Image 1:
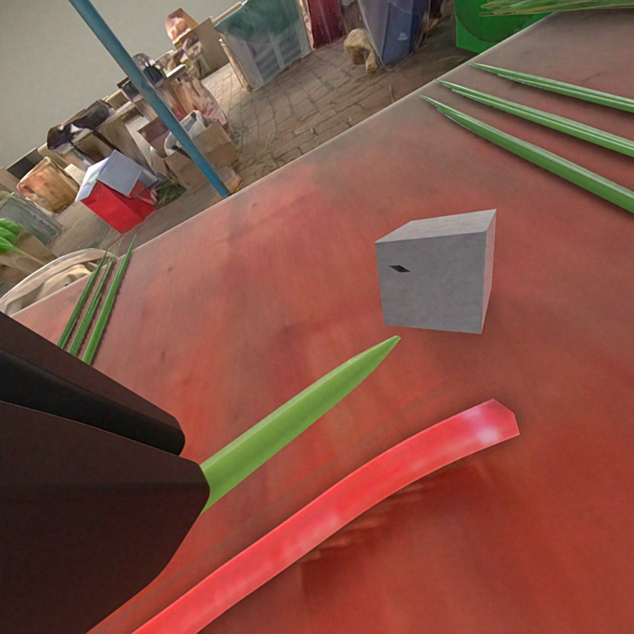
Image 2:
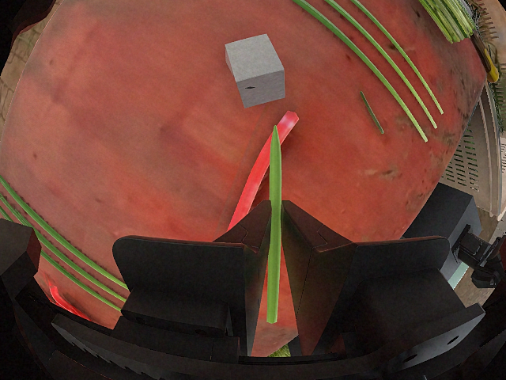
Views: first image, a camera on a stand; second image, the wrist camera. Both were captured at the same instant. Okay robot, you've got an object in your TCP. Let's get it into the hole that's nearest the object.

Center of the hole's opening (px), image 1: (399, 268)
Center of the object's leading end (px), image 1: (398, 336)
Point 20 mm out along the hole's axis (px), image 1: (373, 292)
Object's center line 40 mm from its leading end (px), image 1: (242, 455)
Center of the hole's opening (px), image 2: (250, 87)
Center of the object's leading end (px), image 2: (275, 125)
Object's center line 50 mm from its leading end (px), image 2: (275, 211)
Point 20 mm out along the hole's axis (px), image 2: (258, 113)
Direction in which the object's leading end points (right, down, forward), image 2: [0.03, -0.98, 0.20]
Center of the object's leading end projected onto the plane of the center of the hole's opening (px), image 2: (263, 92)
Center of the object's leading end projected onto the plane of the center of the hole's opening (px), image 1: (427, 294)
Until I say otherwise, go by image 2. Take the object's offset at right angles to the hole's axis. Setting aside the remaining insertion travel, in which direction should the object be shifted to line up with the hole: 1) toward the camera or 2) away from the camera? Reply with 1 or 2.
1
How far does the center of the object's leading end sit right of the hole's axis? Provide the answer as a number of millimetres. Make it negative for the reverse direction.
7.1
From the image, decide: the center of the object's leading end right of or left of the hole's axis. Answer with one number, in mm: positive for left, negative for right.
-7.1
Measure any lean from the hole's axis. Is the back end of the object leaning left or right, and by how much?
Left, 15.5°
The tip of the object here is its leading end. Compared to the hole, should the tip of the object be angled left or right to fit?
Left.
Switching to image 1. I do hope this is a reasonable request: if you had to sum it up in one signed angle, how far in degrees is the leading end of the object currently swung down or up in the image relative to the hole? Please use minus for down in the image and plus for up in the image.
+4.2°
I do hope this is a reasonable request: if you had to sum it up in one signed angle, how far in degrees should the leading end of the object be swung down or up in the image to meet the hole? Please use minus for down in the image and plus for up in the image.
-4.2°
